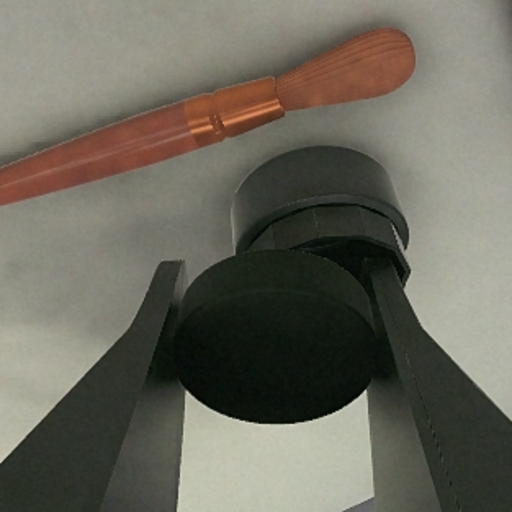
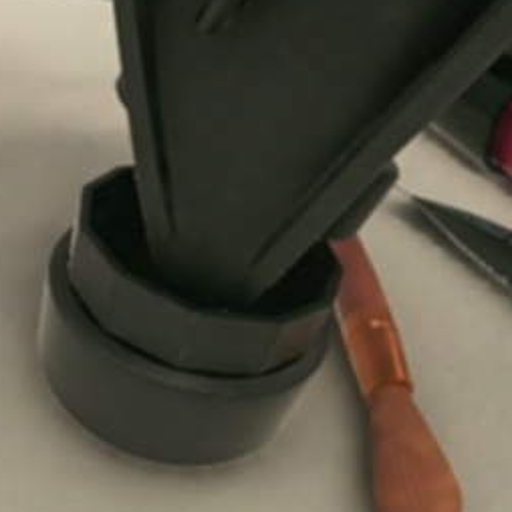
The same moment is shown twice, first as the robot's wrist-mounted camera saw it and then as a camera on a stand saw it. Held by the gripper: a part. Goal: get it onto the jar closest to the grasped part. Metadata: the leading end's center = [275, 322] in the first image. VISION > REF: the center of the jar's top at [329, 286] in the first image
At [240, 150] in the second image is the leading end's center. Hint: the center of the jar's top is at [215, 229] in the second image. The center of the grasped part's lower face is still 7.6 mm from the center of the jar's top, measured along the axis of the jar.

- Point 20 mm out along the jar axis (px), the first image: [344, 357]
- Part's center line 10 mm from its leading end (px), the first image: [275, 353]
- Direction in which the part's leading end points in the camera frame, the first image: [0.01, -0.59, 0.81]
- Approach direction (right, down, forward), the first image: [-0.10, -0.75, 0.66]
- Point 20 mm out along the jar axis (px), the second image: [259, 105]
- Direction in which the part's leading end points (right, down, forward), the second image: [-0.52, 0.78, 0.34]
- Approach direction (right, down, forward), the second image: [-0.30, 0.85, 0.43]
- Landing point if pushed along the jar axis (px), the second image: [226, 189]
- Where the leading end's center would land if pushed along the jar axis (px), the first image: [272, 296]
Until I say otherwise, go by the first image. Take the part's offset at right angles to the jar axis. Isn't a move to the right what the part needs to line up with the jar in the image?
Yes
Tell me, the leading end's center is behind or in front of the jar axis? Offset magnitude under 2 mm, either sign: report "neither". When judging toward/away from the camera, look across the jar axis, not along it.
neither
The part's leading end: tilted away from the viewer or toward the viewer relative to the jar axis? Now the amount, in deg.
Away, 14°
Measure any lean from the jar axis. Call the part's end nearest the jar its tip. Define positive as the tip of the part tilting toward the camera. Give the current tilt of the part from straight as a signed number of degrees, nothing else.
-14
